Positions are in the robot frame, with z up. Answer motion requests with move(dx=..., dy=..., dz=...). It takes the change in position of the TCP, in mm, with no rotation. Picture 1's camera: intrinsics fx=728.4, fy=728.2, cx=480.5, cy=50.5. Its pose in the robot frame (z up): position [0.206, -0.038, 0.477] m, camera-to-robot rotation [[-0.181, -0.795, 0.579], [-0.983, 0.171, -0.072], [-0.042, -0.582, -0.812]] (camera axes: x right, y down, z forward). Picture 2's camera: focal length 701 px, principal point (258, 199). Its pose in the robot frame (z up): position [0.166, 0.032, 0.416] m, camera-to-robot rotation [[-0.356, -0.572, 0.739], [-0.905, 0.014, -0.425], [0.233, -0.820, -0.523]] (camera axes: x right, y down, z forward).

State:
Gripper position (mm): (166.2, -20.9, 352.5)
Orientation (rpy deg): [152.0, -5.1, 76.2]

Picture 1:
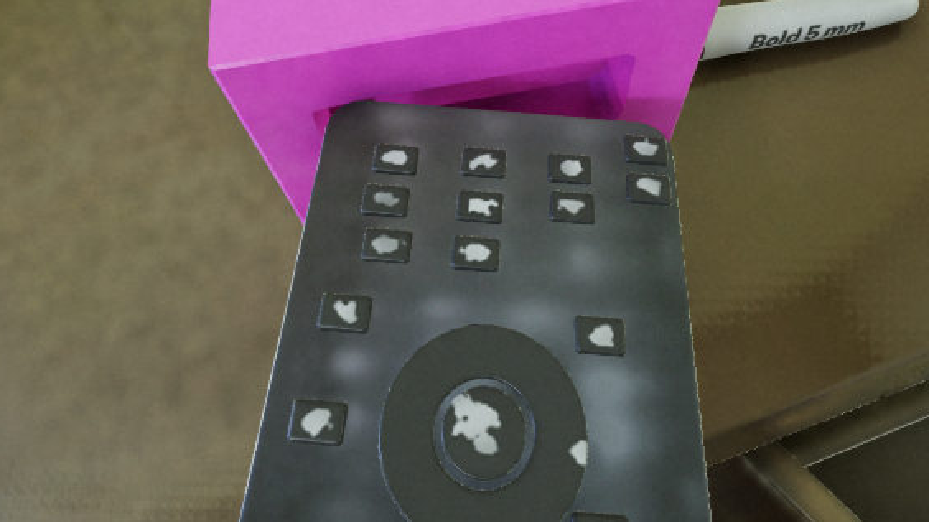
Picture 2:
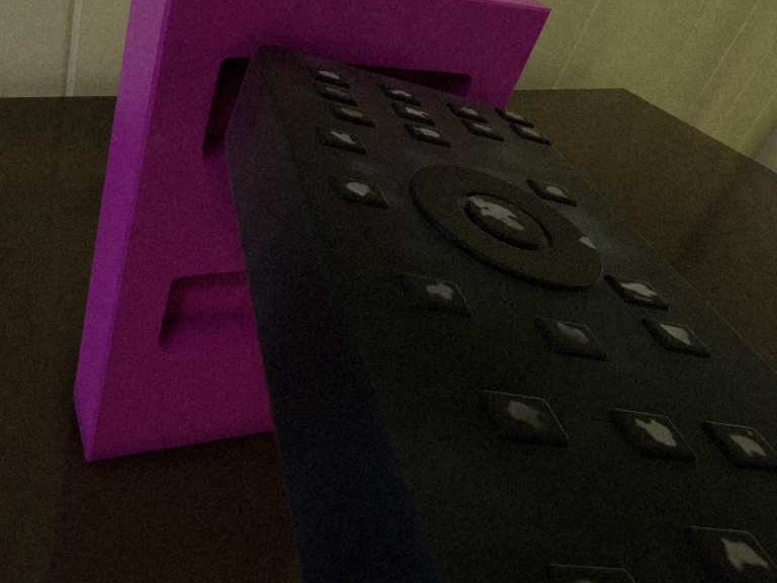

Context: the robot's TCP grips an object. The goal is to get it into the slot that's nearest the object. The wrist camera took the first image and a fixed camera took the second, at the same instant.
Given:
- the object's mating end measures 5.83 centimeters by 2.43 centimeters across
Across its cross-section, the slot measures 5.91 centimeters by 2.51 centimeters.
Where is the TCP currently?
(166.2, -20.9, 352.5)
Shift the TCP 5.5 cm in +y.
move(dx=0.0, dy=55.0, dz=0.0)
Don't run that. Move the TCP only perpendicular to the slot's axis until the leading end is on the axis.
move(dx=0.0, dy=2.2, dz=-2.9)
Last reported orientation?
[152.0, -5.1, 76.2]
